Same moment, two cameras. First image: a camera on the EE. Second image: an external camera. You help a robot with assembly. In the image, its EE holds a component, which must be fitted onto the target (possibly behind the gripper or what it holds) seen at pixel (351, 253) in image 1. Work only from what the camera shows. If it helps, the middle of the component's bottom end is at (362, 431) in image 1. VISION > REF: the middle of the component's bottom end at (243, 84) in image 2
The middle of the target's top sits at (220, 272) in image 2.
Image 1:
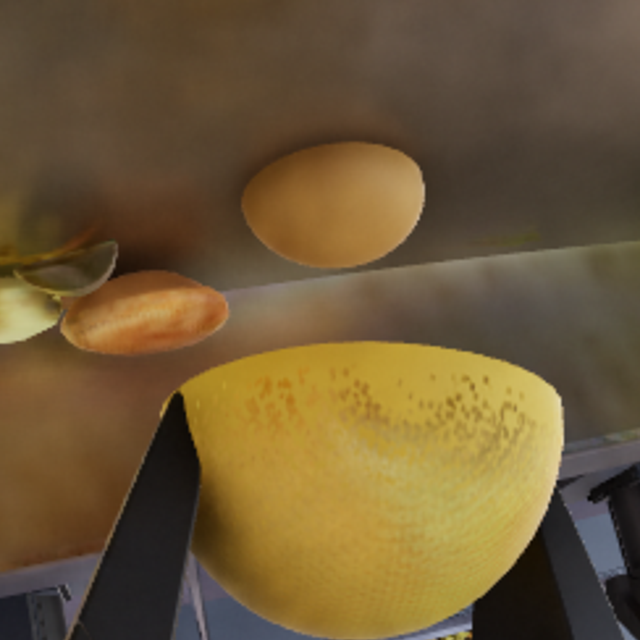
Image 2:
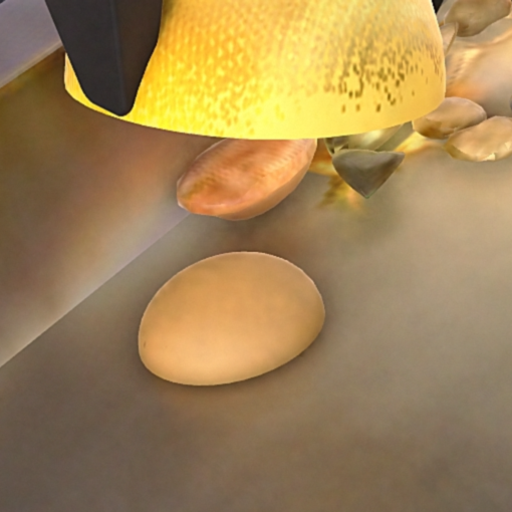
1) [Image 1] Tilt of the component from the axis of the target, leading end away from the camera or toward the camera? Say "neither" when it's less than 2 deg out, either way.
away

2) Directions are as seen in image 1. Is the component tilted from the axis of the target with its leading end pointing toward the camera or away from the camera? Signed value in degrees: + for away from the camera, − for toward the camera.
6

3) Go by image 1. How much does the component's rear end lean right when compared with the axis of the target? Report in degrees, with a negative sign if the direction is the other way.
-15

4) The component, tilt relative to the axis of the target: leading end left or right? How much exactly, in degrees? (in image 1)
right, 15 deg

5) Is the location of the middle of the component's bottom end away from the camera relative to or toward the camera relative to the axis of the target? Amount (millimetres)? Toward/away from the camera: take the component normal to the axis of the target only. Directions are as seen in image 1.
toward, 6.4 mm
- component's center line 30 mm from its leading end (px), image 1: (355, 638)
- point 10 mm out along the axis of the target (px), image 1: (366, 305)
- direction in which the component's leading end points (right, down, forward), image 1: [0.06, -0.93, 0.36]
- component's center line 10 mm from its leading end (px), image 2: (246, 17)
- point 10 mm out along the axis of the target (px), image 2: (212, 222)
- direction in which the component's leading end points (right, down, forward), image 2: [0.04, 0.88, 0.47]
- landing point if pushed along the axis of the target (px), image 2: (268, 256)
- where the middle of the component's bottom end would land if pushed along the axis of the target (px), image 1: (314, 244)
